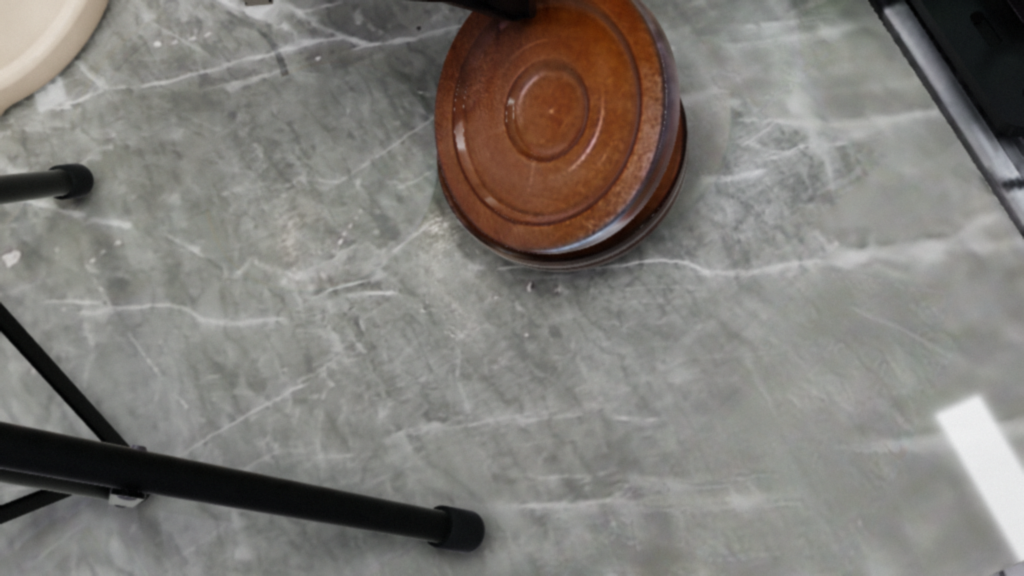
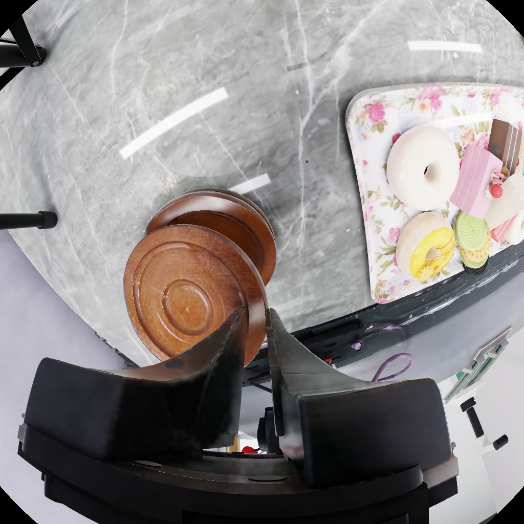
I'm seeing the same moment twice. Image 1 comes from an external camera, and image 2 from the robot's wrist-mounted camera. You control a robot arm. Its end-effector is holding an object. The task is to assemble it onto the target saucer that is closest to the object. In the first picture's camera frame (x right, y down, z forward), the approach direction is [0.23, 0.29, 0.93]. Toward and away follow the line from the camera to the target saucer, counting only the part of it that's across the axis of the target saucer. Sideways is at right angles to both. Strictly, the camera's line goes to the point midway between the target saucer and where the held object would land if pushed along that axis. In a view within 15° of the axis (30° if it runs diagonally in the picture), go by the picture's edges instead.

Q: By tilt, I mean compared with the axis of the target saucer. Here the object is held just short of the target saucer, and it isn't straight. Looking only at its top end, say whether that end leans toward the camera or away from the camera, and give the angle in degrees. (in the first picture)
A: Toward the camera, 6°
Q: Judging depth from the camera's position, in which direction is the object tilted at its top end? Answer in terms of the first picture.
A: Toward the camera's position
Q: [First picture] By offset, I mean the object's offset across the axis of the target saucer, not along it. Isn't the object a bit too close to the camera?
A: Yes
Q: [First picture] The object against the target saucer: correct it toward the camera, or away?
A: away
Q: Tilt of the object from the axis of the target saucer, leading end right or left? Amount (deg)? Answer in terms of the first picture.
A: right, 28°
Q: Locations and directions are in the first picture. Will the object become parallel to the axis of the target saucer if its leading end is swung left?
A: yes
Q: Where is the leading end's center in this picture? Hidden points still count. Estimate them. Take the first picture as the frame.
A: (557, 114)
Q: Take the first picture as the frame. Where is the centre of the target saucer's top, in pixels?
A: (558, 140)
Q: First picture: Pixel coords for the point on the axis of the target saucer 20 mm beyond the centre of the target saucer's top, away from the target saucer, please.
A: (549, 121)
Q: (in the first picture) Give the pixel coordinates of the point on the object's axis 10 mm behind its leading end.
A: (543, 111)
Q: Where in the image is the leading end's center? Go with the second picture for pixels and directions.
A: (191, 304)
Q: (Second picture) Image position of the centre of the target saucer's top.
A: (207, 261)
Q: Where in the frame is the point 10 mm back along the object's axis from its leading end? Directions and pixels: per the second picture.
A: (184, 309)
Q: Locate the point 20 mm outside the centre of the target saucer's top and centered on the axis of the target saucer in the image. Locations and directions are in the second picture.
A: (204, 276)
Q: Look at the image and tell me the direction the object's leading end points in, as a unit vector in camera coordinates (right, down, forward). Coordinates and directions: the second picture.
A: [0.21, -0.19, 0.96]
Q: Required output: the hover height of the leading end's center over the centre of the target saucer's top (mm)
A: 41.2 mm
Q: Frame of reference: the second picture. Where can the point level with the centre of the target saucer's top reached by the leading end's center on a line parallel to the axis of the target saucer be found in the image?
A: (199, 268)
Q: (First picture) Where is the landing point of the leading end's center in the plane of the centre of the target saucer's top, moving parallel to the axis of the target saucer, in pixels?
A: (575, 155)
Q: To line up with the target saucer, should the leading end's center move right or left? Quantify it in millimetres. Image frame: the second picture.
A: right, 4.8 mm
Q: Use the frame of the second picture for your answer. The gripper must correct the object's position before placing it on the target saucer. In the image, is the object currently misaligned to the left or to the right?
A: To the left
